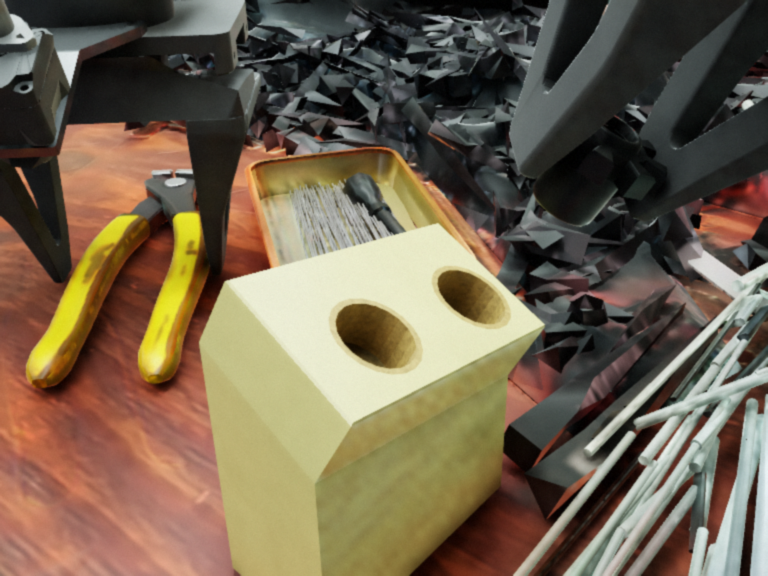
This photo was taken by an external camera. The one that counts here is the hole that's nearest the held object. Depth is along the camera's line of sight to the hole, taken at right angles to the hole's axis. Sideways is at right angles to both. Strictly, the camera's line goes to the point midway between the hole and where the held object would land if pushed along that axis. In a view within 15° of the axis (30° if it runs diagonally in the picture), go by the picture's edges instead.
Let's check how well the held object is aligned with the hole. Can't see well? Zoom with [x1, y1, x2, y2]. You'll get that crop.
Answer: [310, 0, 740, 430]
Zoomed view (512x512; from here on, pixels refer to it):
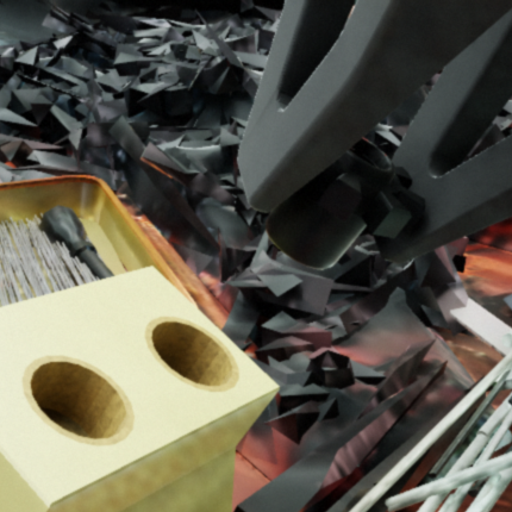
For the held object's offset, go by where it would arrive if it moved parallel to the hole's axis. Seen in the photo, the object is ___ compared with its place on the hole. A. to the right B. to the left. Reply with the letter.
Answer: A
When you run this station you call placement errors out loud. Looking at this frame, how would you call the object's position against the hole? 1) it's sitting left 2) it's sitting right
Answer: 2
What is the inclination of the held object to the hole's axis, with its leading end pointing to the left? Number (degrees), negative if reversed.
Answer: 1
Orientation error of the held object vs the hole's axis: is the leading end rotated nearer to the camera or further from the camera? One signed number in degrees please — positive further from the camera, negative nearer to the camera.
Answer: -1
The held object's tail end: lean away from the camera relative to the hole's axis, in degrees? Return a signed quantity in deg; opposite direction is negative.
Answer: 1
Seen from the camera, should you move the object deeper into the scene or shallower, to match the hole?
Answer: Deeper
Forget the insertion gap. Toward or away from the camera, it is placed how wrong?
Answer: Too much toward the camera
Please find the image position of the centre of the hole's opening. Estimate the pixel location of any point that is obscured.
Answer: (192, 353)
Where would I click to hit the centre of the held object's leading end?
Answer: (297, 245)
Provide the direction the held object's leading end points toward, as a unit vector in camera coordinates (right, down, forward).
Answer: [-0.43, 0.70, 0.56]
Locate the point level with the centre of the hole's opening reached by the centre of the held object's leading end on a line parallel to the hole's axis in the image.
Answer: (201, 382)
